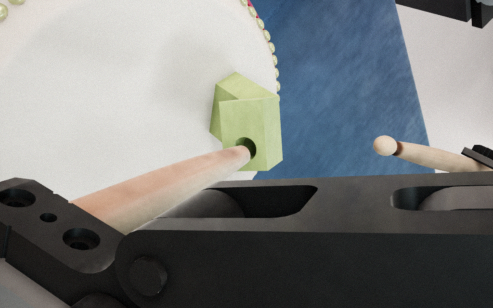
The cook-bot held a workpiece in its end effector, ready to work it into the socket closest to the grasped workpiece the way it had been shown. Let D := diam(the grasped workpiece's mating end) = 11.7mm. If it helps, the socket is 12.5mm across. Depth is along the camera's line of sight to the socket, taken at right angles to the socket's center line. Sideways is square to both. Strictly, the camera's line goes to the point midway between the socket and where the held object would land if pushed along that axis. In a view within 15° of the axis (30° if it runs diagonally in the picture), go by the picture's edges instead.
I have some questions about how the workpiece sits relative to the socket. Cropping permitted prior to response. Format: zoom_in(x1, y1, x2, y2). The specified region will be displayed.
zoom_in(200, 90, 300, 190)
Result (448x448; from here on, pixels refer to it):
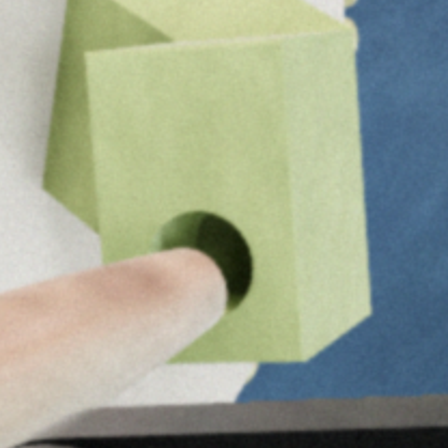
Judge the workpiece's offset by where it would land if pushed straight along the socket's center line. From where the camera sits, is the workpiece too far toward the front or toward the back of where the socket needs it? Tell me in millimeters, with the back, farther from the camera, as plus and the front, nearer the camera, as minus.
-2.7 mm
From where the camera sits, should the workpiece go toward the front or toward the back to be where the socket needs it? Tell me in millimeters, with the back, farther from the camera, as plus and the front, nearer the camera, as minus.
+2.7 mm
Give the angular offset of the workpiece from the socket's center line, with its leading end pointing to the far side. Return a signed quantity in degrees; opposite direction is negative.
-7
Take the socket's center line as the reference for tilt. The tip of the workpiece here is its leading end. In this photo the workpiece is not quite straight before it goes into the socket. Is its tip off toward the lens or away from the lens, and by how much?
Toward the lens, 7°
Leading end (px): (192, 288)
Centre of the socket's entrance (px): (199, 266)
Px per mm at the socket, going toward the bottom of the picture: 8.9
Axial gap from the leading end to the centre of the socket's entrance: 12.2 mm
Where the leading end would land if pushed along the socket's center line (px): (227, 271)
